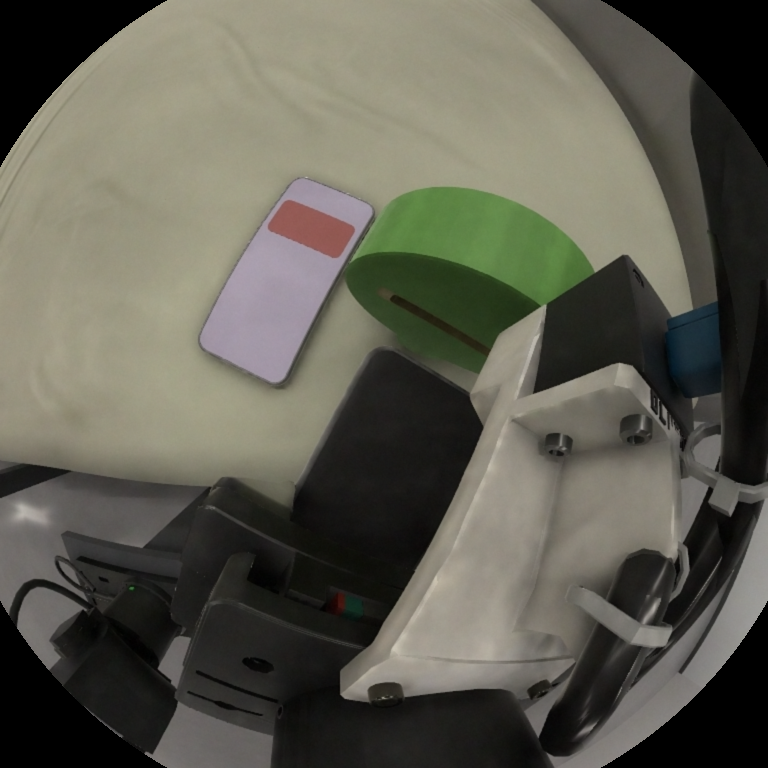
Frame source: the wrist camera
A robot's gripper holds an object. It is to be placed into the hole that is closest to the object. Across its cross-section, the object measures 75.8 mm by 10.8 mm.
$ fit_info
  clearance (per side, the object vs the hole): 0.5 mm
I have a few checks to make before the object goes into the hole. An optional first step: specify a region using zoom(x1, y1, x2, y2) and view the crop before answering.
zoom(230, 220, 620, 610)
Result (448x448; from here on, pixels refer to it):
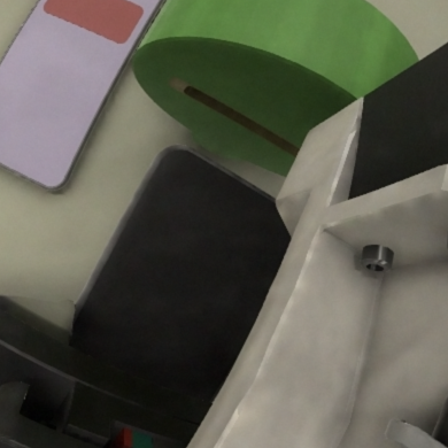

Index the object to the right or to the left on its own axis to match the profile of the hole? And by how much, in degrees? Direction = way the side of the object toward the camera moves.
0°

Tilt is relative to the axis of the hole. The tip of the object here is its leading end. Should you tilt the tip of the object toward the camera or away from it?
toward

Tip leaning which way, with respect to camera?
Away from the camera.

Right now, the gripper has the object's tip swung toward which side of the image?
Right

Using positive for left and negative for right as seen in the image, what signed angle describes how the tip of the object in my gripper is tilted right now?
-2°
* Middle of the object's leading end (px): (243, 180)
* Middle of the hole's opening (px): (263, 132)
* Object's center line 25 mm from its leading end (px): (217, 231)
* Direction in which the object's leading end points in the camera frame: [0.47, -0.87, 0.12]
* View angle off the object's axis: 77°
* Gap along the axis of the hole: 21.9 mm
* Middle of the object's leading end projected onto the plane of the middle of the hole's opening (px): (263, 135)
